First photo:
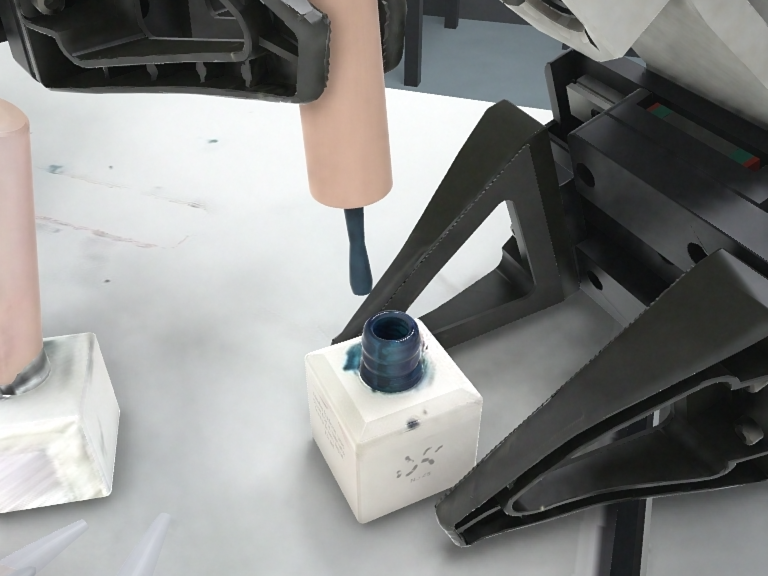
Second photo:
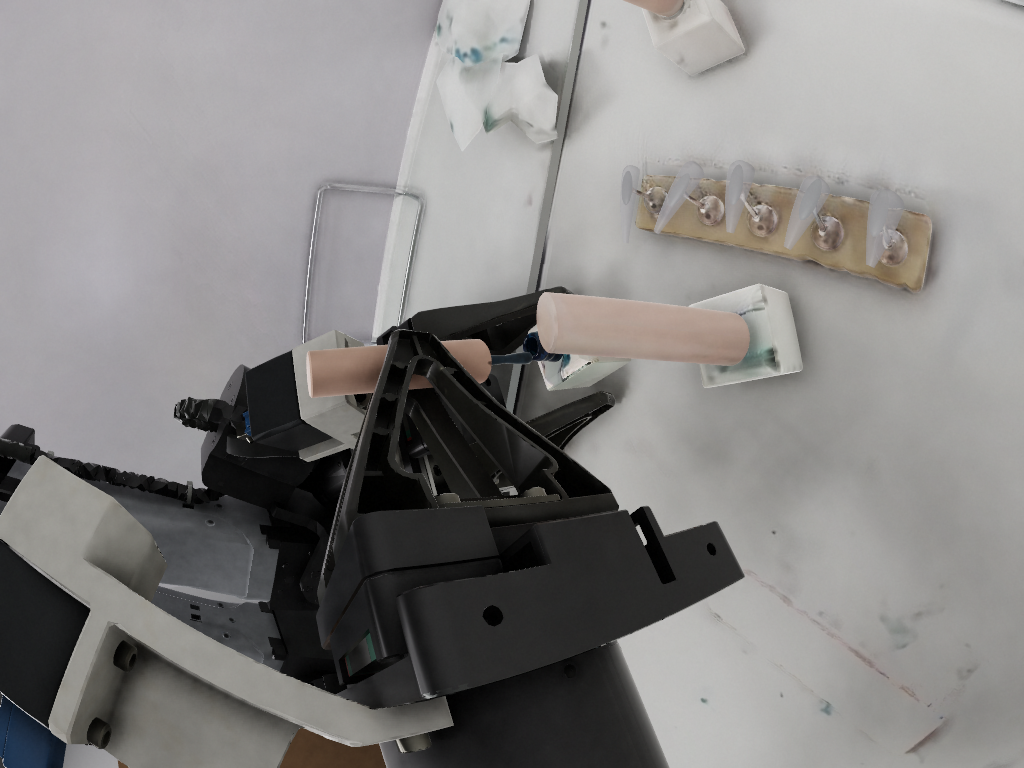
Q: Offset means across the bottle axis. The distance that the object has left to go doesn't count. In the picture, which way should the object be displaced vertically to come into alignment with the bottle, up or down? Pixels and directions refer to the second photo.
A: Up

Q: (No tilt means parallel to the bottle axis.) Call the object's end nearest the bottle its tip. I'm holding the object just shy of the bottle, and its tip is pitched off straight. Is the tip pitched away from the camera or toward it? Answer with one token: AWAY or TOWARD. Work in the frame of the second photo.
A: AWAY

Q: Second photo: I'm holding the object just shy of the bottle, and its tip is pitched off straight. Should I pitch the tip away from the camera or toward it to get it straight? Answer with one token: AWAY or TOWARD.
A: TOWARD

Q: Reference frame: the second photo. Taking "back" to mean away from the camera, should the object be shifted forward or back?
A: back

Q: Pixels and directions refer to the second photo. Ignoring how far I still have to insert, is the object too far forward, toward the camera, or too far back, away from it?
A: It's too far forward.

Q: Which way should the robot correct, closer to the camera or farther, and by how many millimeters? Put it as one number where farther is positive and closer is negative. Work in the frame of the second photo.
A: +6 mm
